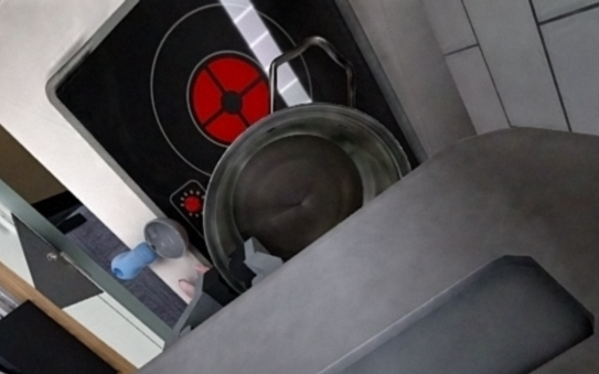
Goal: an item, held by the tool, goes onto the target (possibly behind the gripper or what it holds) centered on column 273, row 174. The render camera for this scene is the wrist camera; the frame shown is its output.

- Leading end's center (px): (300, 204)
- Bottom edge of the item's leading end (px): (300, 268)
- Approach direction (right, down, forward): [0.04, -0.39, 0.92]
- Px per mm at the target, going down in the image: 1.4
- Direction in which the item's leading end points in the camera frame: [-0.20, -0.32, 0.93]
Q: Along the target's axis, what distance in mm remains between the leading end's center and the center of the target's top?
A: Can't tell exactly when looking along the axis: roughly 46 to 67 mm. A look from the side would help.
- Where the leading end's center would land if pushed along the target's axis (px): (299, 179)
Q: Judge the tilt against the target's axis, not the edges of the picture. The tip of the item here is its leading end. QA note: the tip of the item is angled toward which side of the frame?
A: Left
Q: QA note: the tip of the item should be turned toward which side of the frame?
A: Right
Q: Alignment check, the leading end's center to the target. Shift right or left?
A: Left
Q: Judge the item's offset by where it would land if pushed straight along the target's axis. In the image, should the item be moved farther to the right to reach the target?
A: No
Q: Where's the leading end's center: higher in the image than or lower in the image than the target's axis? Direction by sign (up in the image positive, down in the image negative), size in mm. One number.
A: -3.9
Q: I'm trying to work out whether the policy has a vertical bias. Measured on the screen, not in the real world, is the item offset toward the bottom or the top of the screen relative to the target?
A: Bottom
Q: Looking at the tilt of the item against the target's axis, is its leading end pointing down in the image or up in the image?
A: Down
